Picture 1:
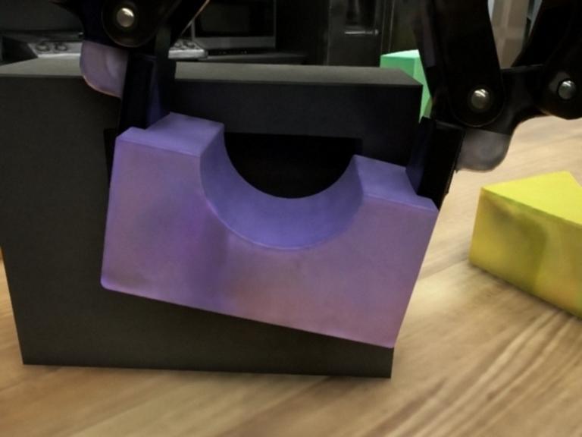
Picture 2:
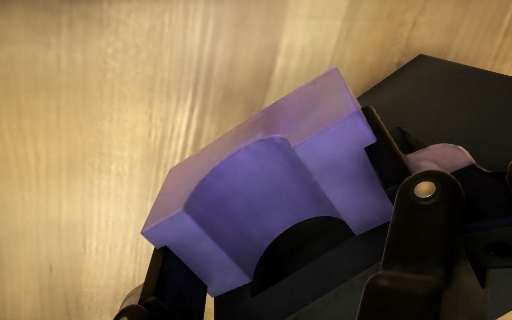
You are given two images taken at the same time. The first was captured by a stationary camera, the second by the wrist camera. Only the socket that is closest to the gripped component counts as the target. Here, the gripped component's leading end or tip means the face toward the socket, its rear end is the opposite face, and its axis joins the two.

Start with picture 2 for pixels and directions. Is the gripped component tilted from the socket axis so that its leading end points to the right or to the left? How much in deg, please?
Left, 1°
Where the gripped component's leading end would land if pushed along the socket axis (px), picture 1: (272, 197)
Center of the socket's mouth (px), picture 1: (233, 196)
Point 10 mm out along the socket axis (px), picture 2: (317, 185)
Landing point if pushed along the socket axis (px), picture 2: (303, 223)
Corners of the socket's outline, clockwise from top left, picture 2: (242, 229), (397, 125), (461, 168), (251, 300)
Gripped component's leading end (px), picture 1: (272, 200)

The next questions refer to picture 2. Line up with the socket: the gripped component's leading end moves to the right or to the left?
Right

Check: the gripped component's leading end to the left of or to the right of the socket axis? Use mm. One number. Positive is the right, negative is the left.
-12.0
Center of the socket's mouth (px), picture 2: (331, 204)
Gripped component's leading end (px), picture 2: (300, 219)
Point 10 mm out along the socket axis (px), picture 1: (228, 208)
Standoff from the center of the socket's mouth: 2.0 mm

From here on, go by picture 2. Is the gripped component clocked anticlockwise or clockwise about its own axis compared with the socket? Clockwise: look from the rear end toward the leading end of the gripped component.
Clockwise

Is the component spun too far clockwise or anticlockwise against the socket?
clockwise
